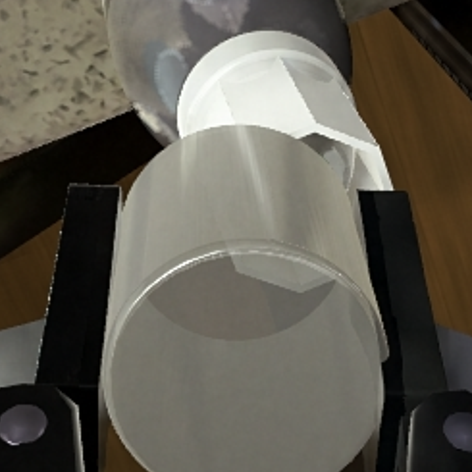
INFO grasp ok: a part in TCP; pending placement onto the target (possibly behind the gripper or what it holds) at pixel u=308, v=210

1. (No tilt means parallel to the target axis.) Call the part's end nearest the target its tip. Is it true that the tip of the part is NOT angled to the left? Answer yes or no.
yes

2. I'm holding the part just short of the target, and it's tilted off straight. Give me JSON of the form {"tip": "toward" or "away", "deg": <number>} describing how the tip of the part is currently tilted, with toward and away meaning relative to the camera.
{"tip": "away", "deg": 10.4}

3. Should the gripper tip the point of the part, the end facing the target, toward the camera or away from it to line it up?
Toward the camera

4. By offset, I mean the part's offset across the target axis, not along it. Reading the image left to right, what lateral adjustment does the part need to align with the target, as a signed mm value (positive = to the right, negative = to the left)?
+12 mm

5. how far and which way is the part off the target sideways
12 mm left
